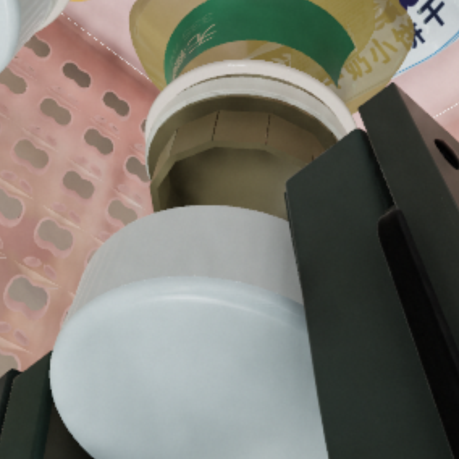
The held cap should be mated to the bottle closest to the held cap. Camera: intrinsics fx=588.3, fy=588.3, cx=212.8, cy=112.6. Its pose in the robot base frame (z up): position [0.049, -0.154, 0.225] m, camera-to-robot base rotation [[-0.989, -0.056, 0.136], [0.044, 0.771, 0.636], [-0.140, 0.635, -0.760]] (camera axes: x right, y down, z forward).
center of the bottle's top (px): (241, 211)
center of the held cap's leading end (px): (224, 326)
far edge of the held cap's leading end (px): (211, 421)
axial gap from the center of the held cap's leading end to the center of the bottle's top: 28 mm
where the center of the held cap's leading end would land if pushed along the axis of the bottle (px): (246, 173)
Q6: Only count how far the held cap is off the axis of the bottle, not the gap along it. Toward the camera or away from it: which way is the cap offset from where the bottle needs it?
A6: Toward
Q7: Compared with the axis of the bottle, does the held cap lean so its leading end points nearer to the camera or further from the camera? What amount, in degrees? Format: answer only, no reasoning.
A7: 12 degrees further
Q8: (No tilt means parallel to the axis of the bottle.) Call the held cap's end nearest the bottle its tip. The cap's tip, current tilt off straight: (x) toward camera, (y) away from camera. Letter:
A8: y
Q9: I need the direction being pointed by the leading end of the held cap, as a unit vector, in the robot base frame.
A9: [0.00, 0.22, -0.98]
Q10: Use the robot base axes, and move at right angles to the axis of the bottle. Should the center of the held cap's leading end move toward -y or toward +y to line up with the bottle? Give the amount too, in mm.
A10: 9 mm +y
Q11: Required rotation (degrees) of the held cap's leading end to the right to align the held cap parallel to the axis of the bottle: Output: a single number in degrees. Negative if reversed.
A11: -1
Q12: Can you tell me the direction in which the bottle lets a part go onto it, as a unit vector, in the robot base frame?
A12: [0.00, 0.00, -1.00]
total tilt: 12 degrees
